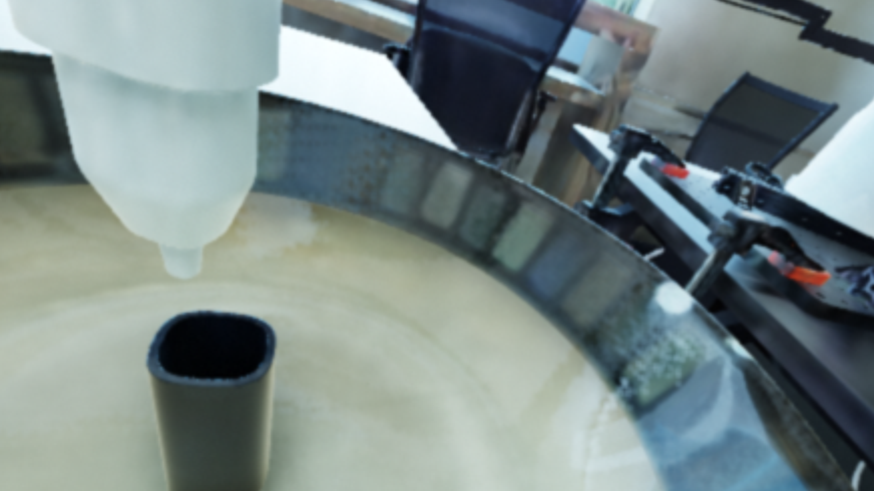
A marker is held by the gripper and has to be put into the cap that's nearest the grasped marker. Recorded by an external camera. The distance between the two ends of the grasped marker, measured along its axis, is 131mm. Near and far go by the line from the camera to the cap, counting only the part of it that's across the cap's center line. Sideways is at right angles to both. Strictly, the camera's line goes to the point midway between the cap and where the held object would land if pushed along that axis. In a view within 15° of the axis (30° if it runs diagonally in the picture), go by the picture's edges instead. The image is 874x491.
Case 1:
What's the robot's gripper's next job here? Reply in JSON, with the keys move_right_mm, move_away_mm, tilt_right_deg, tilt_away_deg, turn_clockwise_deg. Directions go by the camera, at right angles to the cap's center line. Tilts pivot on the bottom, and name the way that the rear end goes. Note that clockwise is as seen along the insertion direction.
{"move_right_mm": 3.4, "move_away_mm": 6.1, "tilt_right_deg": 1, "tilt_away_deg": 1, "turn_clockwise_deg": 0}
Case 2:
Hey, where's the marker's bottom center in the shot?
(184, 275)
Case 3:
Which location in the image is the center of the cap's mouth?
(216, 345)
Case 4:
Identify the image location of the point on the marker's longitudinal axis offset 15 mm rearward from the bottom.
(173, 159)
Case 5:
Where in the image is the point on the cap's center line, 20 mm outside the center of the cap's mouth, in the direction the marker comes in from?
(212, 238)
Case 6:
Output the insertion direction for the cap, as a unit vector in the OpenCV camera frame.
[-0.30, 0.75, 0.59]
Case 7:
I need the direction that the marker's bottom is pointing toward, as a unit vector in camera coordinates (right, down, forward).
[-0.29, 0.75, 0.60]
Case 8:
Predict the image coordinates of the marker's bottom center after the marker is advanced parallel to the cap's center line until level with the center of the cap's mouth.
(192, 375)
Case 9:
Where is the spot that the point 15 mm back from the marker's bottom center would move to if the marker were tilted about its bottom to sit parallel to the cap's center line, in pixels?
(175, 159)
